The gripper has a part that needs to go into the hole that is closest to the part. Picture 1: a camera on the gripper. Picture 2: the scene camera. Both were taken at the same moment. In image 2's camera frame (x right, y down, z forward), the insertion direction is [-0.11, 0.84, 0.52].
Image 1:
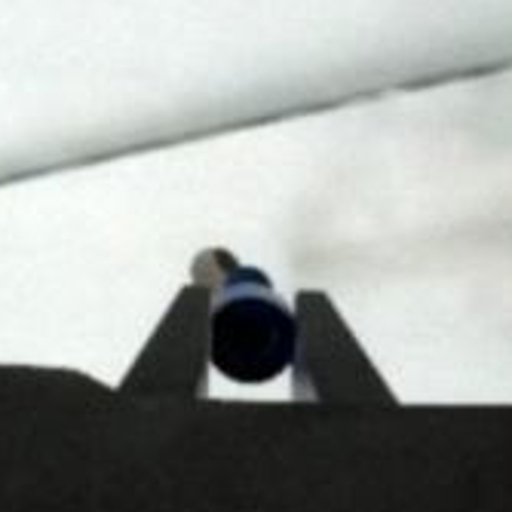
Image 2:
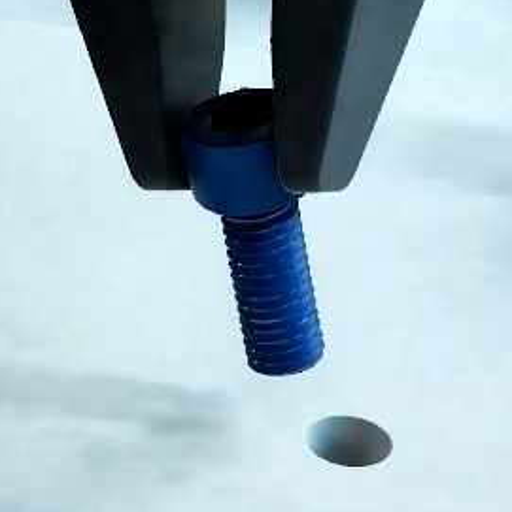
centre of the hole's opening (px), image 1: [215, 273]
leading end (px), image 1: [247, 290]
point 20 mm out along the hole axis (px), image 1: [177, 305]
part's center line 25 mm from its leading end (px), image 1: [248, 333]
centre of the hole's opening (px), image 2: [348, 440]
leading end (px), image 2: [286, 358]
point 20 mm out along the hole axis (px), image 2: [373, 279]
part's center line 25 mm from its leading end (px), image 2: [248, 147]
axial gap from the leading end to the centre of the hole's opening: 7.8 mm
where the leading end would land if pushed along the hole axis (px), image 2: [277, 420]
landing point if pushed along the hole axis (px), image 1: [259, 277]
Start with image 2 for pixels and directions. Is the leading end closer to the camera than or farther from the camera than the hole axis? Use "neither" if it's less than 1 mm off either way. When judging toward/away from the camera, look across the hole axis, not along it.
farther
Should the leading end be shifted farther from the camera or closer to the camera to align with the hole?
closer
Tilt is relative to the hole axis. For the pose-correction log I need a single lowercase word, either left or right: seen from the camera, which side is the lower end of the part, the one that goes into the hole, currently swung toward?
right
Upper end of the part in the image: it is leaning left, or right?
left
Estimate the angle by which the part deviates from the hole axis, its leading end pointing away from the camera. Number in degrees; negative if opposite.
-1
